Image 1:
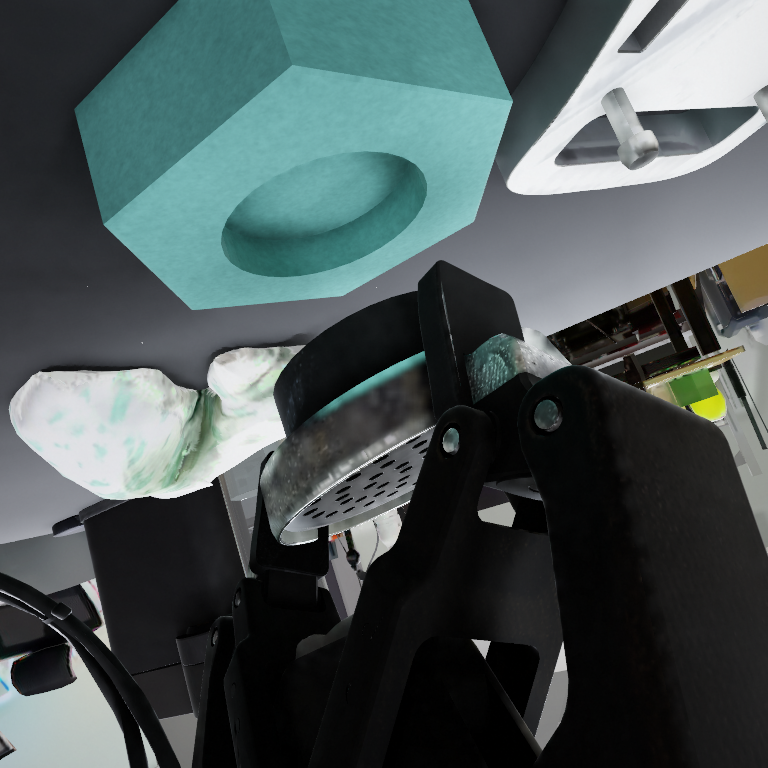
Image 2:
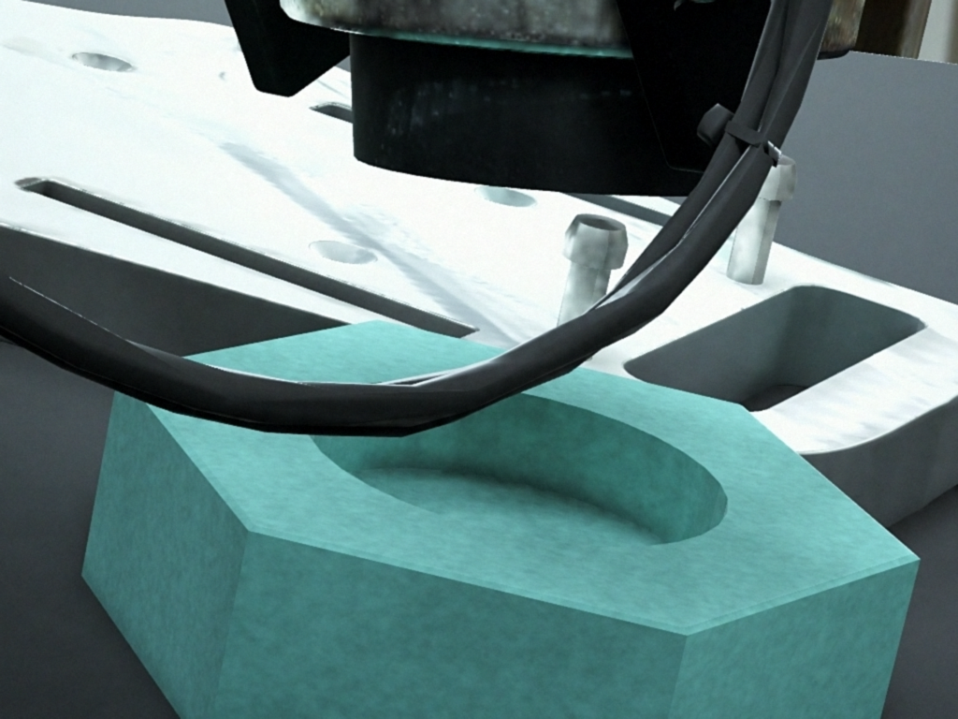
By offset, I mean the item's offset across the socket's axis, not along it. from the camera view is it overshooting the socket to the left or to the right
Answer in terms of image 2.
to the left

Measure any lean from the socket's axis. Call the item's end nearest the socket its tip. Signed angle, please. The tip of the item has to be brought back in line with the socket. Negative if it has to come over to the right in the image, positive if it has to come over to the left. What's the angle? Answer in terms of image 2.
8°

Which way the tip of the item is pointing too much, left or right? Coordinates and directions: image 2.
It points too much to the right.

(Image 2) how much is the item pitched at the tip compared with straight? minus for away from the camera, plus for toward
+9°
